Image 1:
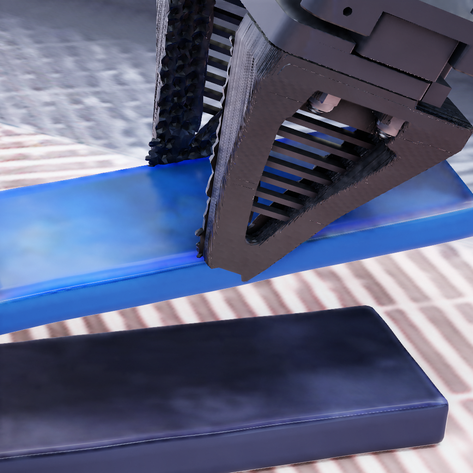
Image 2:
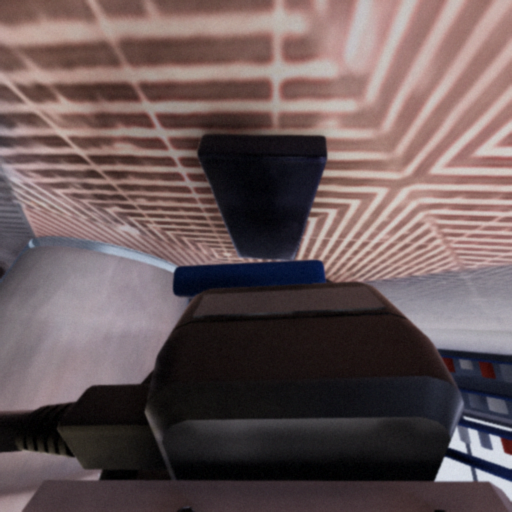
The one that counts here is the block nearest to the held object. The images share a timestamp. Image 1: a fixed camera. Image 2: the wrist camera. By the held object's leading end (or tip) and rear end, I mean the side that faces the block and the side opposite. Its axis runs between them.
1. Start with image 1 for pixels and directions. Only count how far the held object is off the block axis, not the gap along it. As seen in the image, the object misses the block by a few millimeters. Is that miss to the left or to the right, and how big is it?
To the right, 4.0 mm

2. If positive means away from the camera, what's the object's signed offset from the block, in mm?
+1.9 mm

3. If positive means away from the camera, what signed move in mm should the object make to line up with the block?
-1.9 mm

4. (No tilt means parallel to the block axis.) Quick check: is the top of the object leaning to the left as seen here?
Yes.

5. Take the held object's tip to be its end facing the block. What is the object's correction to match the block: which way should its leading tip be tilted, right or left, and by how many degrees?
Left, 5 degrees

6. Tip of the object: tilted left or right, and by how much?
Right by 5°

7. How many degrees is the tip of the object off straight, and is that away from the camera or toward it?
9°, away from the camera

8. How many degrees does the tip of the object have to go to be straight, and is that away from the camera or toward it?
9°, toward the camera
